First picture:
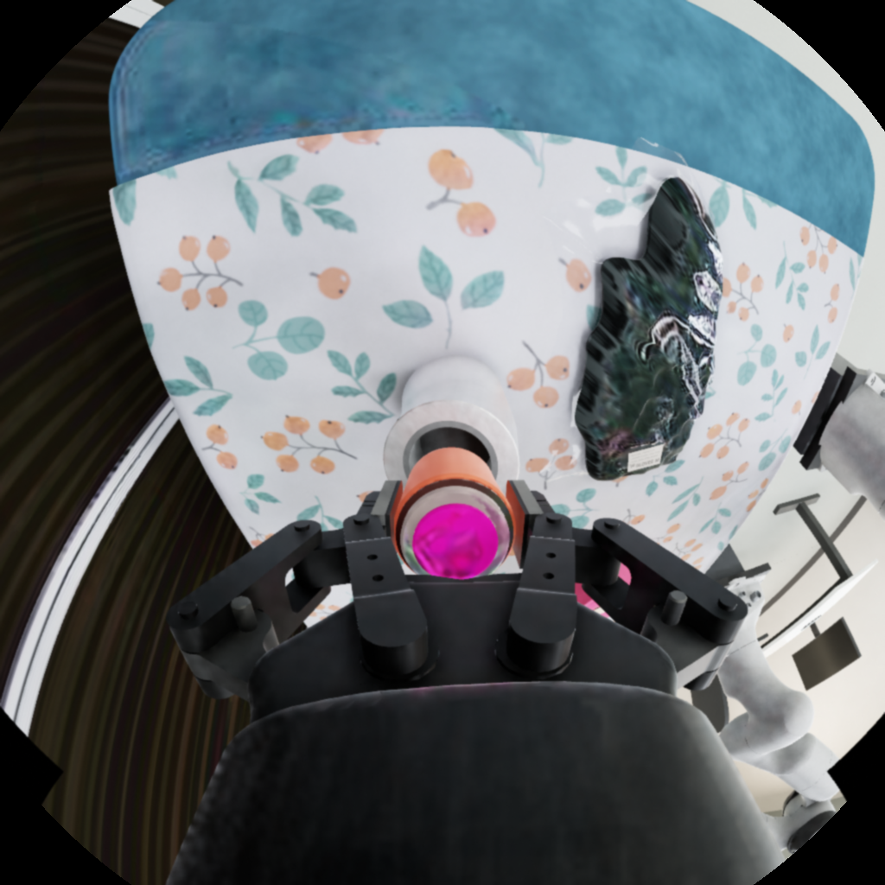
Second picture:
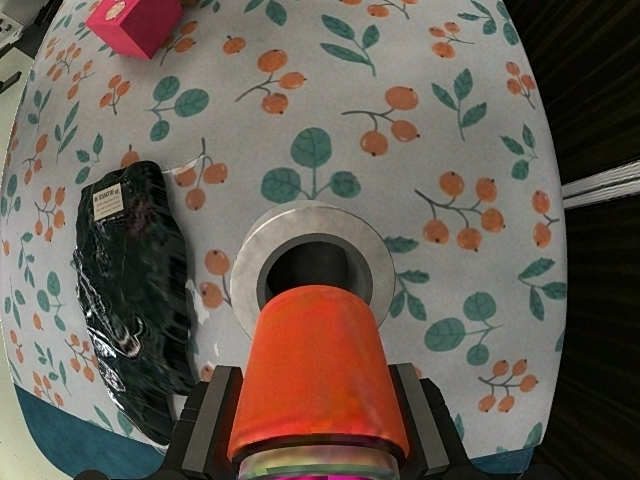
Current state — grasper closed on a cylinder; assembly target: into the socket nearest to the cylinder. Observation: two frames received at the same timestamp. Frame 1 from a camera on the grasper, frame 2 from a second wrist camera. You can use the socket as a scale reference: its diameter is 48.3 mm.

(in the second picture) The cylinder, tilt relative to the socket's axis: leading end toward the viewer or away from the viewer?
toward
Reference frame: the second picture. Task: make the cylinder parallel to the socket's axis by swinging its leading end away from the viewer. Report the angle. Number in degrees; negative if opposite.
11.1
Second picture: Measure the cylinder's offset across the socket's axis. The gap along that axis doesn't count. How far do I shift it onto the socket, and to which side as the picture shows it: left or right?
5.6 mm to the right
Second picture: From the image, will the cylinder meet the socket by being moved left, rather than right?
No
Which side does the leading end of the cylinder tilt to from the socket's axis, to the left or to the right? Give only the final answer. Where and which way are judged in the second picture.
right
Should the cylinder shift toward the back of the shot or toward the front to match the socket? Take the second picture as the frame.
Toward the front
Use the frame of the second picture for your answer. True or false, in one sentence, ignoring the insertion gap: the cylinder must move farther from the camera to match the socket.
False, it must not move farther from the camera.
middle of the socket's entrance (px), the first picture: (449, 466)
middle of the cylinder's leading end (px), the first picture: (451, 491)
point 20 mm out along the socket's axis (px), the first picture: (444, 484)
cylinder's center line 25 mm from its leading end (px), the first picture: (452, 509)
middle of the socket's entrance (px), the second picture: (316, 292)
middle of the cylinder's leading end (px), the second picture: (316, 333)
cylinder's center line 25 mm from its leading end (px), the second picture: (318, 389)
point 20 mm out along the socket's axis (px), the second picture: (324, 310)
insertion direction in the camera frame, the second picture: [-0.16, -0.20, 0.97]
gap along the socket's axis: 32.0 mm
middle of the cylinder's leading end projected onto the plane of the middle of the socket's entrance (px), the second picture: (305, 299)
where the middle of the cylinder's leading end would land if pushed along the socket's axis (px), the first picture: (458, 462)
